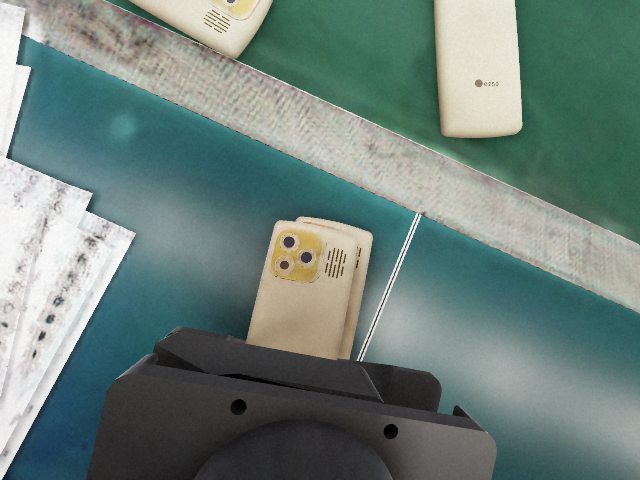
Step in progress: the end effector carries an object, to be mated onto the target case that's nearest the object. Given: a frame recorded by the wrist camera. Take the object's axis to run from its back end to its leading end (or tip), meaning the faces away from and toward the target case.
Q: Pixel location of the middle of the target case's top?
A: (312, 326)

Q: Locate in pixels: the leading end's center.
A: (295, 336)

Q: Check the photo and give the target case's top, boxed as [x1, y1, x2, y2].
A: [254, 218, 369, 437]

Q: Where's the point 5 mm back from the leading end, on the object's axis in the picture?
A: (295, 339)

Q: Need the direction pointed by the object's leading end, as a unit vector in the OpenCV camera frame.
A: [-0.11, 0.02, 0.99]

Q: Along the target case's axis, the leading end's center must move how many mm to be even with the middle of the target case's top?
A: Hard to tell when looking along the axis: probably 0 to 15 mm. A look from the side would help.

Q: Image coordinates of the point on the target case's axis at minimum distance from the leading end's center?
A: (312, 328)

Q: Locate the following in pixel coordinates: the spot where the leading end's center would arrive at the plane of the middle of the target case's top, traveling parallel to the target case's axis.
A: (295, 334)

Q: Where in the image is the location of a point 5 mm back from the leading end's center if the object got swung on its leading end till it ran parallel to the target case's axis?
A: (294, 338)

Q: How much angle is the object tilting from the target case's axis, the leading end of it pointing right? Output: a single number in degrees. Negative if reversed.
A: -4

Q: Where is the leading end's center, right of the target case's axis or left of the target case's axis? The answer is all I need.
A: left

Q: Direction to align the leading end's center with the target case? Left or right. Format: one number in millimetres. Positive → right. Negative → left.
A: 10.3

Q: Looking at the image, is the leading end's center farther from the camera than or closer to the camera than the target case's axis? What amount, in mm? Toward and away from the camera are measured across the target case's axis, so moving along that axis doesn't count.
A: farther, 5.3 mm

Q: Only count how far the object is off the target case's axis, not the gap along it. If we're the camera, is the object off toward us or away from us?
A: away from us

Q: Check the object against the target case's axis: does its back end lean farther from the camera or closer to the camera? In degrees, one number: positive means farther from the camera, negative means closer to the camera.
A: 0

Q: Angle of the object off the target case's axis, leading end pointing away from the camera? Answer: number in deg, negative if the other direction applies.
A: 0
